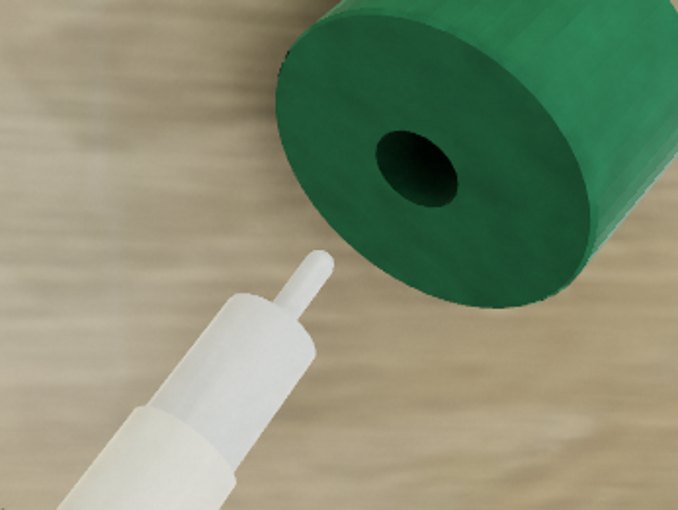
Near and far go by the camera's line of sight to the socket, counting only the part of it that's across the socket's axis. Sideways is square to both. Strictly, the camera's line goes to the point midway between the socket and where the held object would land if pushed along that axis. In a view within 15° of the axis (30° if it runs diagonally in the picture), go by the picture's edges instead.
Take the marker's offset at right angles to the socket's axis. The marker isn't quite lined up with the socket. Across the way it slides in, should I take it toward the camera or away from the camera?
away
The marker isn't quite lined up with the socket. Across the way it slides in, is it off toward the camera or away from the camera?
toward
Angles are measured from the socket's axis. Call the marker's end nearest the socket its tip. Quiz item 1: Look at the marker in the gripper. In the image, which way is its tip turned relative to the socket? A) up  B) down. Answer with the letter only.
A
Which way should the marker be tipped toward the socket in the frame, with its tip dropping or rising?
dropping
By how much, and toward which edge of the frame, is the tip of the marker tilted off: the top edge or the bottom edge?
7.5° toward the top edge
